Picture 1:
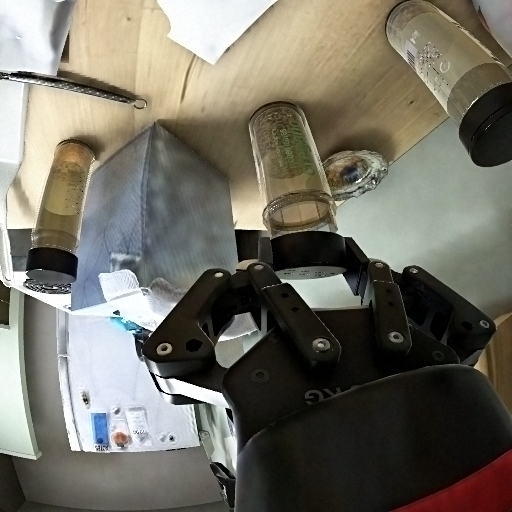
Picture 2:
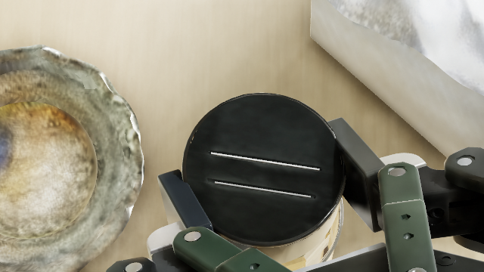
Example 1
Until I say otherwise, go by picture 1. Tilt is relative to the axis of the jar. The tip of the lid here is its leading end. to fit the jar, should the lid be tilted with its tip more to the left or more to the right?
left
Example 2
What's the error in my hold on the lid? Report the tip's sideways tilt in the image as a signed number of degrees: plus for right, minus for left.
6.7°
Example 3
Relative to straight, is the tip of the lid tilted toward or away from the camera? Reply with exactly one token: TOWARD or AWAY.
TOWARD
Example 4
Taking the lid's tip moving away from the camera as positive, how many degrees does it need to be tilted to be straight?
2.7°
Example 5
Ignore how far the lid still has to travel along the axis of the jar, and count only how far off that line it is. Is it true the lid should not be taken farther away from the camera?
Yes
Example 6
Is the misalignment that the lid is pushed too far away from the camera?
Yes
